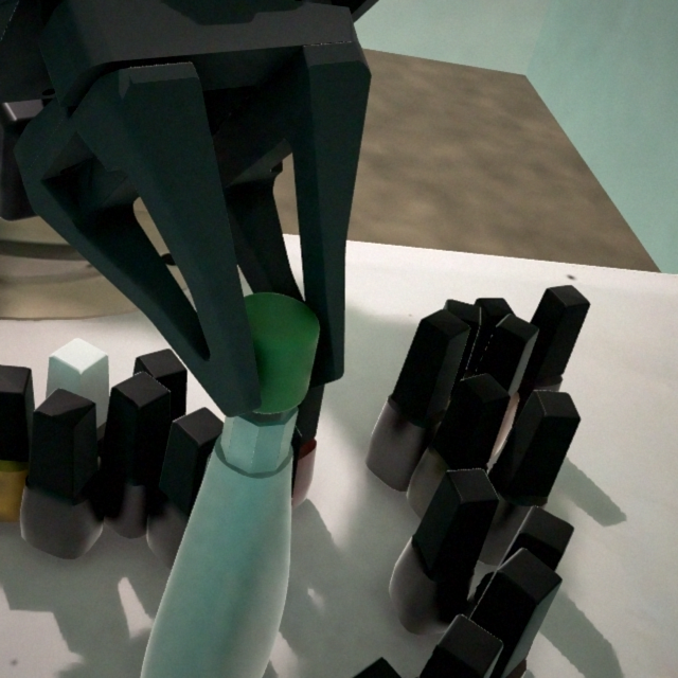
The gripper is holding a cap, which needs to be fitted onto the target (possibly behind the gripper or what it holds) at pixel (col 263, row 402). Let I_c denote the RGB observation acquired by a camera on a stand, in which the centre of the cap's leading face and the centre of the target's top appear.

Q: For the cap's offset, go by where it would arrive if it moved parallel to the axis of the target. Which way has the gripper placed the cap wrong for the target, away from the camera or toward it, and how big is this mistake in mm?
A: Away from the camera, 1.5 mm.
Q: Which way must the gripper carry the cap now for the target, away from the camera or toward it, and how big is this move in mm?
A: Toward the camera, 1.5 mm.
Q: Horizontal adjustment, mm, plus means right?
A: 1.1 mm
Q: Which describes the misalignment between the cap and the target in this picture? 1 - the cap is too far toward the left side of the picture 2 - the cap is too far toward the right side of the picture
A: 1
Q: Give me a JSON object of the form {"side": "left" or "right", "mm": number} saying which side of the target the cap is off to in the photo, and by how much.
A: {"side": "left", "mm": 1.1}
